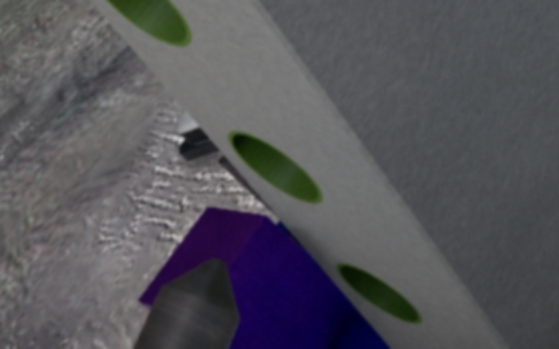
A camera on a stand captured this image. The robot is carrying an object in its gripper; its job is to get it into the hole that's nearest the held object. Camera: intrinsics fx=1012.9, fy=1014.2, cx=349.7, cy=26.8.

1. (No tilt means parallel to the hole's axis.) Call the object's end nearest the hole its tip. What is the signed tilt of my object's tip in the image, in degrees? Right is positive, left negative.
-13°

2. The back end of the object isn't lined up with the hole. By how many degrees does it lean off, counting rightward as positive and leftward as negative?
+13°

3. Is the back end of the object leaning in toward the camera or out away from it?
away

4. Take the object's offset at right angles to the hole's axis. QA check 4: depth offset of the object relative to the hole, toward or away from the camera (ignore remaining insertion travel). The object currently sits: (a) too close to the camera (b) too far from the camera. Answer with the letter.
b

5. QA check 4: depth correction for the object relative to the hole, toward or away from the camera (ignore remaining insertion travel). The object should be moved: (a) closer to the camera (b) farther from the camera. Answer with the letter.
a

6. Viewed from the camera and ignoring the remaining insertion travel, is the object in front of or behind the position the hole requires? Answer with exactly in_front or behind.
behind
